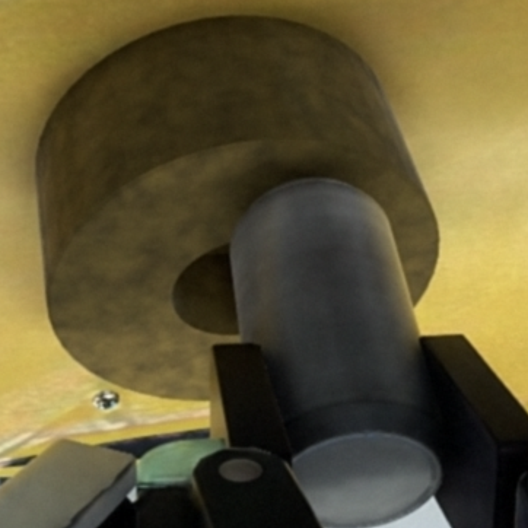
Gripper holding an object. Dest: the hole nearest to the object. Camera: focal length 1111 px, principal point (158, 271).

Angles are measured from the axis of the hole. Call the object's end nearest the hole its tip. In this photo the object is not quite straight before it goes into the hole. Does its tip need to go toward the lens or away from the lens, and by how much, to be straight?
Toward the lens, 7°

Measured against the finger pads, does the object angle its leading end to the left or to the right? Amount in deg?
0°

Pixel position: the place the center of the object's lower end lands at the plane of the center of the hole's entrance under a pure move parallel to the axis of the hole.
(299, 204)

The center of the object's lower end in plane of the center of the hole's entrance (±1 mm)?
No

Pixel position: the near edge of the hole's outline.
(230, 242)

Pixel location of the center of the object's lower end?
(307, 230)

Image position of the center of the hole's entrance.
(245, 289)

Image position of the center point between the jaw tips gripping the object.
(337, 386)

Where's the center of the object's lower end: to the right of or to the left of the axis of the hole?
Right

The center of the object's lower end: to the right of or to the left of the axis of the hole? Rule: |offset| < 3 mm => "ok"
Right

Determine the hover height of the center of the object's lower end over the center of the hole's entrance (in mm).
6.3 mm

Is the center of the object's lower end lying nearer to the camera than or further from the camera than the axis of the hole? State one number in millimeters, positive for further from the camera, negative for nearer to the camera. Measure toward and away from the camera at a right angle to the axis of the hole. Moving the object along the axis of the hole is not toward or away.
-19.5

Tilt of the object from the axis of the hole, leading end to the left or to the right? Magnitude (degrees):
Right, 4°

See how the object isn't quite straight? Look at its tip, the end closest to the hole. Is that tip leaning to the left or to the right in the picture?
Right
